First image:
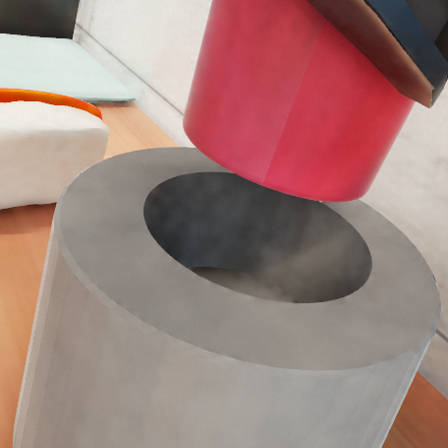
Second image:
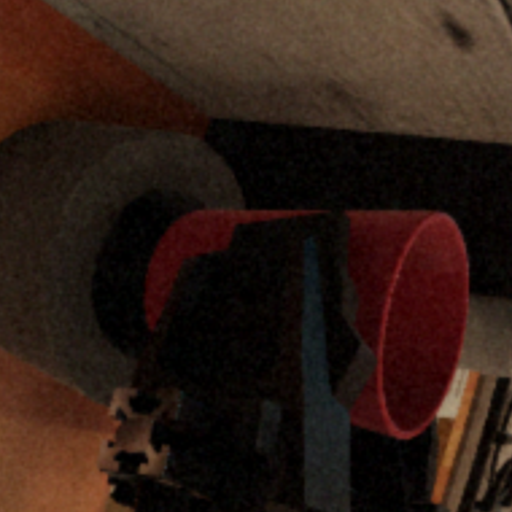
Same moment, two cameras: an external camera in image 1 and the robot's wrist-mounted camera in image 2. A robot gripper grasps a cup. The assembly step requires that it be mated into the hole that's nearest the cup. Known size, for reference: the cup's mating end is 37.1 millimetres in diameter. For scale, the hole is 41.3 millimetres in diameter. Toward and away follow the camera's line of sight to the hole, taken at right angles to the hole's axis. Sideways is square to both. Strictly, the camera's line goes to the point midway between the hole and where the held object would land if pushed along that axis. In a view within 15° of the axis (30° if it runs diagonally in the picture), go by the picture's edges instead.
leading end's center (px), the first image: (276, 156)
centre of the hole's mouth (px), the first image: (262, 225)
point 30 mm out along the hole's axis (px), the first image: (314, 66)
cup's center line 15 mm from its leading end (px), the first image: (307, 75)
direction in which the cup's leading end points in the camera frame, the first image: [-0.36, 0.91, 0.22]
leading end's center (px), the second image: (196, 285)
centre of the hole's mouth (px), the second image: (161, 274)
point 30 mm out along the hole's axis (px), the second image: (263, 304)
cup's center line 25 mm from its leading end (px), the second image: (291, 304)
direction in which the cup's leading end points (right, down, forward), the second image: [-0.82, -0.02, 0.58]
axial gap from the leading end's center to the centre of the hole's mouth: 12.8 mm
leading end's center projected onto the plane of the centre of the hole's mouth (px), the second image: (156, 273)
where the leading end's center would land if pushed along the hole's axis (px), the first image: (256, 219)
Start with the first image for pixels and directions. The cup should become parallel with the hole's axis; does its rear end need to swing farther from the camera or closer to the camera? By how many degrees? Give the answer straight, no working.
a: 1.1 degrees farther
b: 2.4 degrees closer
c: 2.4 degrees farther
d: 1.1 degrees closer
b
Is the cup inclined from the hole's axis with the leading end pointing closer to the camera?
yes
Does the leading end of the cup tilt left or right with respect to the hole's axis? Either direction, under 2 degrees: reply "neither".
left
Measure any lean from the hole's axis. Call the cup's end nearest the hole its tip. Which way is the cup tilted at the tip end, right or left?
Left
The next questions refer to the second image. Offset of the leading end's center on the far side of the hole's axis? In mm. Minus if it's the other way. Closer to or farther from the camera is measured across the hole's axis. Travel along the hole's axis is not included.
-1.9
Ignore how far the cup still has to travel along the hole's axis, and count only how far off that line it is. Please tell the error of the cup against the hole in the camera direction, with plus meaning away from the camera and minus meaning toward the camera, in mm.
-1.9 mm
